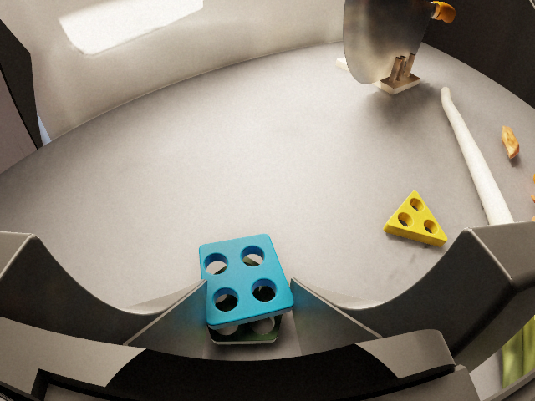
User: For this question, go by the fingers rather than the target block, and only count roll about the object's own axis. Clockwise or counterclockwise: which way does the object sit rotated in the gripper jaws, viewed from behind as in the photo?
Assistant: Counterclockwise
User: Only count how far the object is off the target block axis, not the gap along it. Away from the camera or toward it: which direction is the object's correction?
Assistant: Toward the camera.
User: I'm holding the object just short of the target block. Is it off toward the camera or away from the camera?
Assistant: It's off away from the camera.
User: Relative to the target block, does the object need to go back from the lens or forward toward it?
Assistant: Forward toward the lens, 8 mm.
